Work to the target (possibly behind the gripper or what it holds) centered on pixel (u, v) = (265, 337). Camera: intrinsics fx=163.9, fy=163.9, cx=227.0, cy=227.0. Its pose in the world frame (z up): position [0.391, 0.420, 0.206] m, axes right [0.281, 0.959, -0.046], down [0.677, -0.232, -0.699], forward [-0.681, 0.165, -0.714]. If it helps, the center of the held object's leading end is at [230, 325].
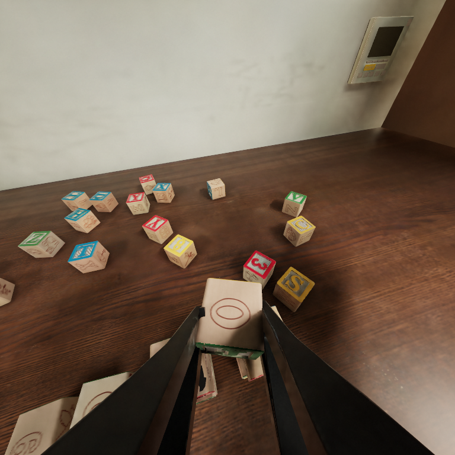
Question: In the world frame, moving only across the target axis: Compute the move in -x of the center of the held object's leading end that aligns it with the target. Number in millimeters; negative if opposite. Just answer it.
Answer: -11.3
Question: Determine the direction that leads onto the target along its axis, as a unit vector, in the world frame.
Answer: [0.00, 0.00, -1.00]
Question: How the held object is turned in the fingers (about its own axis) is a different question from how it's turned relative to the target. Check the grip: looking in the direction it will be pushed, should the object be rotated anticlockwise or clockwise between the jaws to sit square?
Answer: It should be rotated anticlockwise between the jaws.
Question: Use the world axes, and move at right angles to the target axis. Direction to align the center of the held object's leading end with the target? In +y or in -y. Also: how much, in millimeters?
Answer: 17.7 mm +y
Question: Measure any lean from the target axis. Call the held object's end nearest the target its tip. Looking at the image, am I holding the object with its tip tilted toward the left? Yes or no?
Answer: Yes
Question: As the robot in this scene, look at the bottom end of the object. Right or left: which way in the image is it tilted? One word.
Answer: left
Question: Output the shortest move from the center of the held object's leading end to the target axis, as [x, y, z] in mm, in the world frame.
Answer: [11.3, 17.7, 0.0]
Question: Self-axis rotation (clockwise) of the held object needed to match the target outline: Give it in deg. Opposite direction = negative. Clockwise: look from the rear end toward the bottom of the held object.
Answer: -22
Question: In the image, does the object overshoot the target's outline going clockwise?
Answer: Yes.
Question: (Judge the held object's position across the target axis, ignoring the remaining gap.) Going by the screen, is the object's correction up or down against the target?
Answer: The correction is down on the screen.
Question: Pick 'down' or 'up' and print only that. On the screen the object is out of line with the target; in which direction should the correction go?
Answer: down
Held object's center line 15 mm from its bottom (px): [231, 318]
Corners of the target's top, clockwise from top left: [233, 318], [275, 304], [301, 359], [251, 380]
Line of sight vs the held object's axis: 13°
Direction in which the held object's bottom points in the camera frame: [-0.01, 0.69, 0.72]
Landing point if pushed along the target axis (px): [230, 326]
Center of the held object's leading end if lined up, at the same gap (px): [265, 336]
